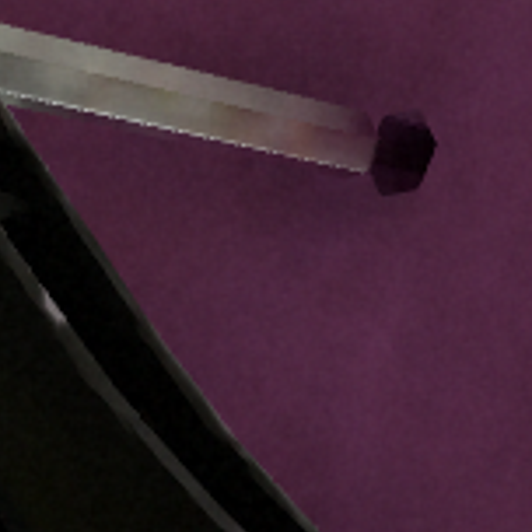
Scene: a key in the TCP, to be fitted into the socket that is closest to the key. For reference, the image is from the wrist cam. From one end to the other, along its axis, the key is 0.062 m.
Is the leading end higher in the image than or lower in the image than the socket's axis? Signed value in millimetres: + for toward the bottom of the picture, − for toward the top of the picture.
0
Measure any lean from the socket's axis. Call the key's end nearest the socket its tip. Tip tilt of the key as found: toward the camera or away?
As found, the tip is tilted 5° toward the camera.
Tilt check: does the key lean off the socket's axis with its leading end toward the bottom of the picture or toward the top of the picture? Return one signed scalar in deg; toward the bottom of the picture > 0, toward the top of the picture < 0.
0
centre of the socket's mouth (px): (400, 152)
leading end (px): (360, 146)
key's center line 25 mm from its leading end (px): (43, 69)
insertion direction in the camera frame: [0.68, 0.22, 0.70]
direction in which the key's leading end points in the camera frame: [0.74, 0.23, 0.63]
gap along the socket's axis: 4 mm
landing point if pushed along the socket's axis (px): (397, 155)
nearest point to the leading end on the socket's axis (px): (363, 143)
